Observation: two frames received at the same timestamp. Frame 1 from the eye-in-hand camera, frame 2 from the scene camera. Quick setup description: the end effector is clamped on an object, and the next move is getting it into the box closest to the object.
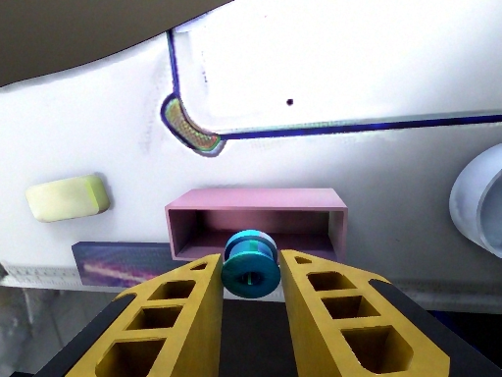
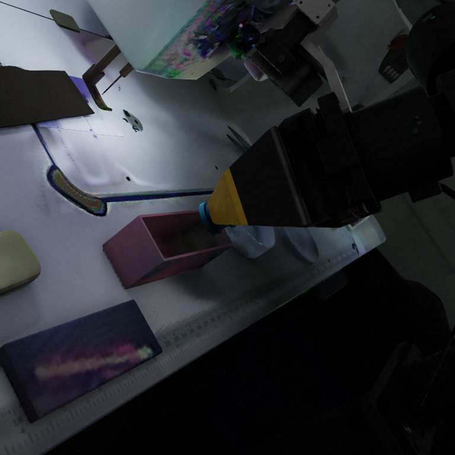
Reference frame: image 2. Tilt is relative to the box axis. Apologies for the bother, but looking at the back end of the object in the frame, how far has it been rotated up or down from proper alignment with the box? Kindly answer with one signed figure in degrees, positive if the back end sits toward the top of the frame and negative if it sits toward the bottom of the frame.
-10.7°
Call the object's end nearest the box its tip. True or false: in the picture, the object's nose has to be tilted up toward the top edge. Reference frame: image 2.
False
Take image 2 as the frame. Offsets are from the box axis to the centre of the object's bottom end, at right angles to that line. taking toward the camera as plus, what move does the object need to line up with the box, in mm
+2.0 mm
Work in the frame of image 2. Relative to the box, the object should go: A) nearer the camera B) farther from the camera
A
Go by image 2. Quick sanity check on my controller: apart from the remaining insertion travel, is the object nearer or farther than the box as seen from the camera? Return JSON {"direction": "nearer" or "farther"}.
{"direction": "farther"}
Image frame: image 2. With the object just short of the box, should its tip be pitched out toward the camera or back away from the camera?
Back away from the camera
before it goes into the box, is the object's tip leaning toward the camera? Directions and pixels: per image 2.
yes
